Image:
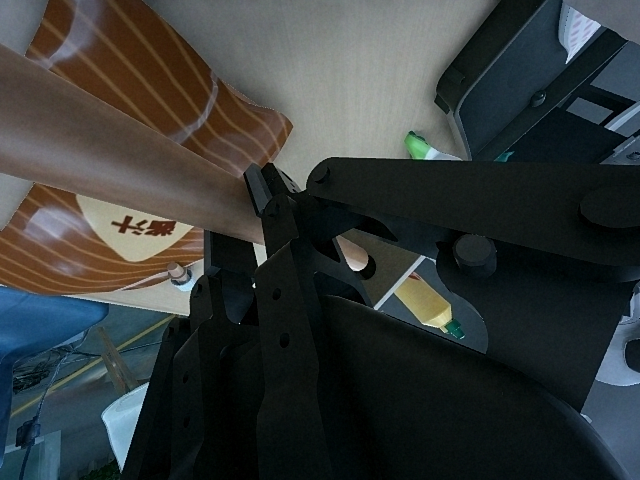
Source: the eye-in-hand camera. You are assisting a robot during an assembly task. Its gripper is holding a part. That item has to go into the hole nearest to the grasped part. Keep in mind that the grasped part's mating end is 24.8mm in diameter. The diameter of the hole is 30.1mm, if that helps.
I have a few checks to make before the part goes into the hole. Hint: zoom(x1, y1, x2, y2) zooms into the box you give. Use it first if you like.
zoom(300, 200, 400, 300)
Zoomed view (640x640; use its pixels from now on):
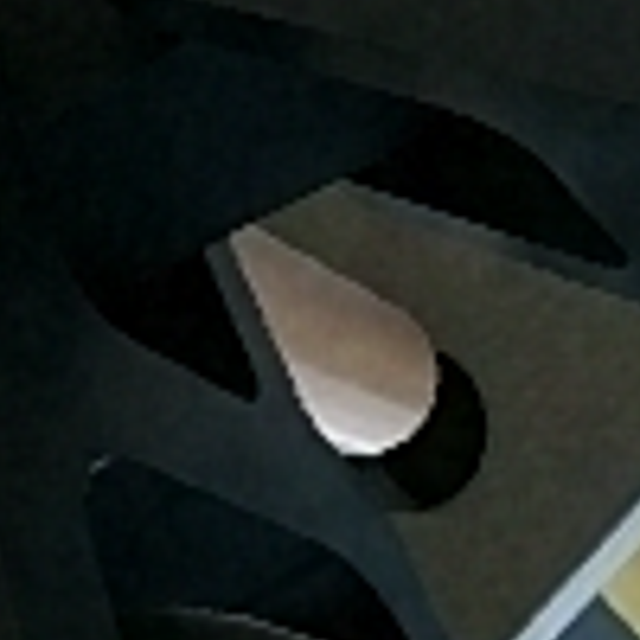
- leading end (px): (365, 378)
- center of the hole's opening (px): (402, 426)
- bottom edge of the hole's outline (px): (393, 513)
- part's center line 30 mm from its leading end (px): (288, 346)
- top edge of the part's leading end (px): (375, 304)
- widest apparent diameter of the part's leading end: 152 px
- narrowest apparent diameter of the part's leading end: 142 px
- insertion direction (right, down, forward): [0.52, 0.13, 0.84]
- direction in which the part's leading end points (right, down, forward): [0.51, 0.23, 0.83]
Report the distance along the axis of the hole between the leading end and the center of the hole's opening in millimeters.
Unclear from this far: roughly 9 to 34 mm. A closer look would settle it.
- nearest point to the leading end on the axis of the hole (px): (351, 422)
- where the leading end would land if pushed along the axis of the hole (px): (415, 386)
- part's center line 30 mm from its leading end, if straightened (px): (286, 366)
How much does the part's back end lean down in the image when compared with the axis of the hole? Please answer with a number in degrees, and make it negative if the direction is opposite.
-5
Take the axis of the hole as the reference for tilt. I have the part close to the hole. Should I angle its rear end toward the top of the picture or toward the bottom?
Bottom
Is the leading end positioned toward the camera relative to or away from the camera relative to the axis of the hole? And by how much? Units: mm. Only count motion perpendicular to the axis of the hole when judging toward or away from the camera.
toward, 1.6 mm
